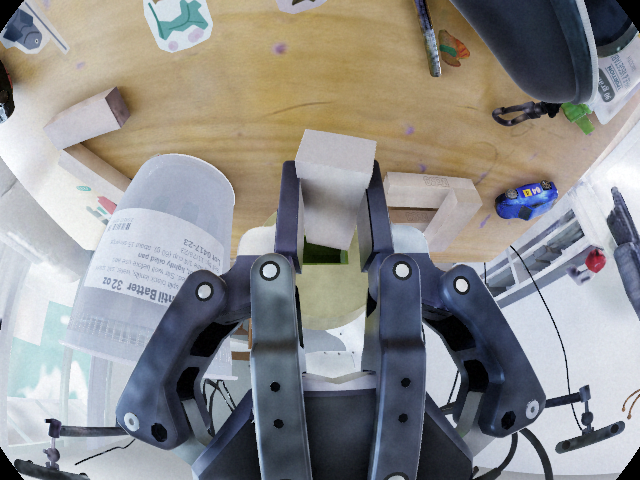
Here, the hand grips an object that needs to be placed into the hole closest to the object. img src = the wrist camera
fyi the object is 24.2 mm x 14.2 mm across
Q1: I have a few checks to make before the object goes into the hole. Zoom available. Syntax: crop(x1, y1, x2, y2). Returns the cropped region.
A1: crop(230, 90, 460, 320)
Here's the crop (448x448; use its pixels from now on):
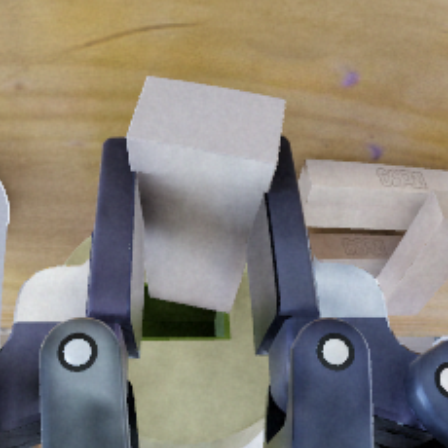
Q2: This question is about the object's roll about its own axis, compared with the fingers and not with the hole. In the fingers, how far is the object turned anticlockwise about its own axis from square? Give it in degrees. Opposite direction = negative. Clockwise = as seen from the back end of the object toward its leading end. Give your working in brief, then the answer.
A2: Across its leading end, its midline runs from (154, 275) to (234, 291)
Square in the fingers, that would run from (153, 283) to (235, 282)
So it's rolled about 13° clockwise
Answer: -13
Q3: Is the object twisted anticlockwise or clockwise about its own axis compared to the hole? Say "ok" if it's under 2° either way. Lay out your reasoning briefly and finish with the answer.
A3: Across its leading end, its midline runs from (154, 275) to (234, 291)
Matched to the hole, that would run from (153, 283) to (235, 282)
So it's rolled about 13° clockwise
Answer: clockwise
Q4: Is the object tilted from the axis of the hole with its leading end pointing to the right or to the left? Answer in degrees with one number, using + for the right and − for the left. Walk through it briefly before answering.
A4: Leading end at (194, 283)
50 mm back along its center line: (202, 196)
If it were straight, that would be at (206, 161)
The difference has a component of 2.3 px to the left
At about 4.74 px/mm, that's 2.3 / 4.74 = 0.5 mm
Its back end leans asin(0.5 / 50) = 1° that way, so its leading end points to the right
Answer: +1
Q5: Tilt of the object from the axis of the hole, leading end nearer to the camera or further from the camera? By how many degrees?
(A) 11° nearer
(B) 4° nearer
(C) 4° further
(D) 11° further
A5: D
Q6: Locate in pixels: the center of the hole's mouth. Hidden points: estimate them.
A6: (179, 310)
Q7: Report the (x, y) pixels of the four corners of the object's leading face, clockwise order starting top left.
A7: (160, 253), (238, 269), (230, 313), (149, 297)
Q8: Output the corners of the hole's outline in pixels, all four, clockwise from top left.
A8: (135, 286), (221, 285), (225, 336), (134, 337)
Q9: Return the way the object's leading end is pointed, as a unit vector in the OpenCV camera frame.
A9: [0.00, 0.34, 0.94]
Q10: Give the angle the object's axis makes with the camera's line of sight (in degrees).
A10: 21
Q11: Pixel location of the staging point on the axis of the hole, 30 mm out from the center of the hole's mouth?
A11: (182, 258)
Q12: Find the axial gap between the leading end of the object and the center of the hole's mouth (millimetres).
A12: 17.6
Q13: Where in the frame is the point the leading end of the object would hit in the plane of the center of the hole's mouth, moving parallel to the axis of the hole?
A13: (191, 311)
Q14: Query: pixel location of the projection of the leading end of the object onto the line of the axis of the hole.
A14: (180, 282)
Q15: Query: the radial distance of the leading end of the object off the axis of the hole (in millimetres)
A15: 4.1
